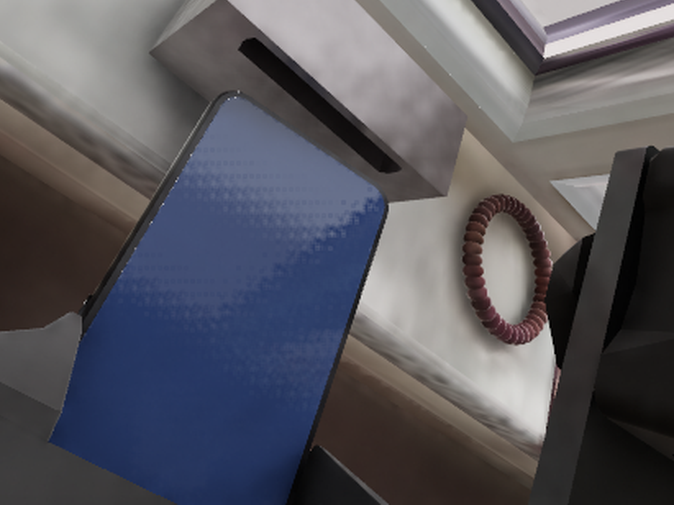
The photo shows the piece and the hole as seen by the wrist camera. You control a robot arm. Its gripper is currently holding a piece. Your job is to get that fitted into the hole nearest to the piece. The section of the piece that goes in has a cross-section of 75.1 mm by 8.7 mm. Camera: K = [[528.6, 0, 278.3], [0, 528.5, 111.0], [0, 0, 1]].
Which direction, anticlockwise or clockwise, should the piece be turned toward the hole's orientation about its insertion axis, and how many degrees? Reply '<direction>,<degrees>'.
clockwise,12
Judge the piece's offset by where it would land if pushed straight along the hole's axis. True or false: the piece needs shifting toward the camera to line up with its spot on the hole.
True
